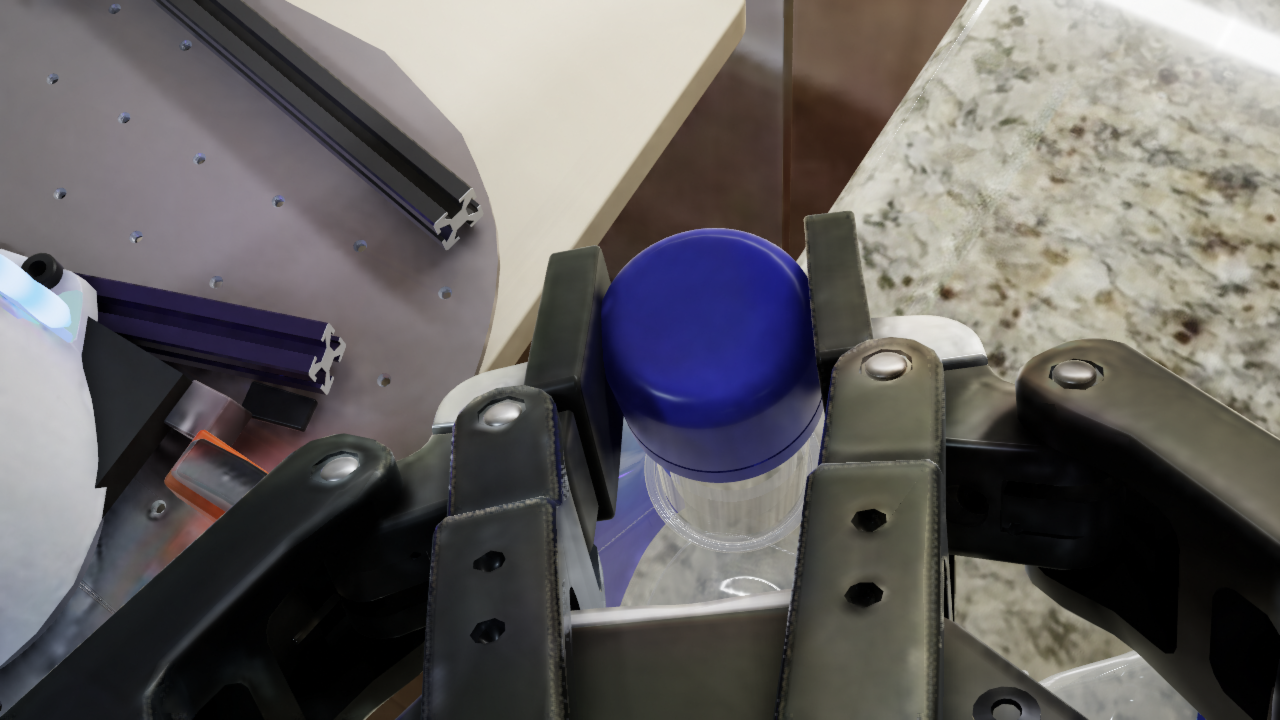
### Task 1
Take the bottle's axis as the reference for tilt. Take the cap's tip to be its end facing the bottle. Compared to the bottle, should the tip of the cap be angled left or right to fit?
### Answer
Left.
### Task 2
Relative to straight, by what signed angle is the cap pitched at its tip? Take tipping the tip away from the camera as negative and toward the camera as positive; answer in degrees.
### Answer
+6.0°
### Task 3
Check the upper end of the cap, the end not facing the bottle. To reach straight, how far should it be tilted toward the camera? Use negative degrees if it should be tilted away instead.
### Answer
6.0°
